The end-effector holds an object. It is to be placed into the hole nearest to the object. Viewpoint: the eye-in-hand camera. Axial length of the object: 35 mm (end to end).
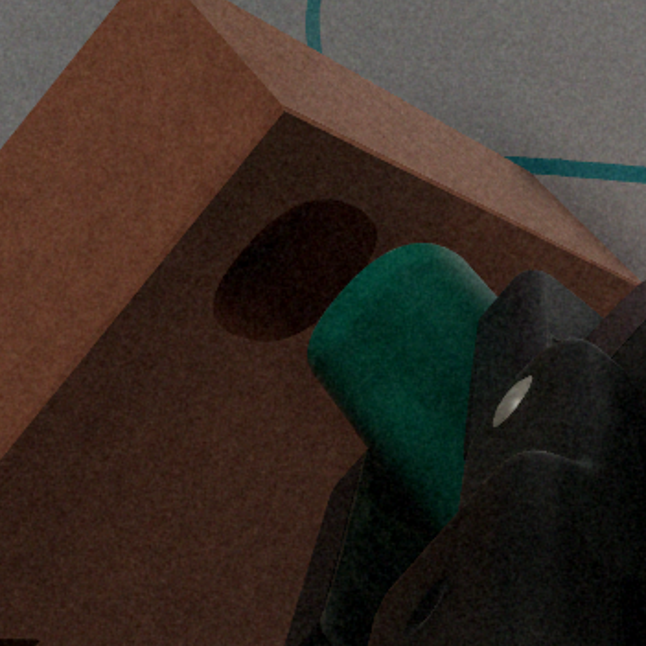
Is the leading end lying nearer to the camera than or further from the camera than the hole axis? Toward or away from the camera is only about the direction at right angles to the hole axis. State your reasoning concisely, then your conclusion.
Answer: Leading end at (389, 314), hole at (297, 272)
Gap along the axis ≈ 14.4 mm
Pushed straight in, it lands at (317, 227)
Its miss has a component of 21.8 px nearer to the camera
Scale that way ≈ 5.47 px/mm
Offset = 21.8 / 5.47 = 4.0 mm
Final answer: Nearer
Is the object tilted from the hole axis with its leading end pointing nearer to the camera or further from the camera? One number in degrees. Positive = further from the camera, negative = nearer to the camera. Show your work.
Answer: If it were straight, the object would be seen about 58° from end-on
It's seen about 57° from end-on
Its rear end leans 58 - 57 = 1° nearer to the camera, so its leading end points further from the camera
Final answer: 1
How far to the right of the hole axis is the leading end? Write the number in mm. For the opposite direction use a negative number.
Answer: 4.6
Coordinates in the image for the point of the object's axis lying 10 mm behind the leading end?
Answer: (443, 381)
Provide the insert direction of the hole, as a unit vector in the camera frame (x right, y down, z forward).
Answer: [-0.58, -0.54, 0.61]
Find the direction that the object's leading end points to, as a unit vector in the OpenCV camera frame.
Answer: [-0.57, -0.53, 0.63]
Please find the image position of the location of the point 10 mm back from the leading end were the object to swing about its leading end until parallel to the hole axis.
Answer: (445, 382)
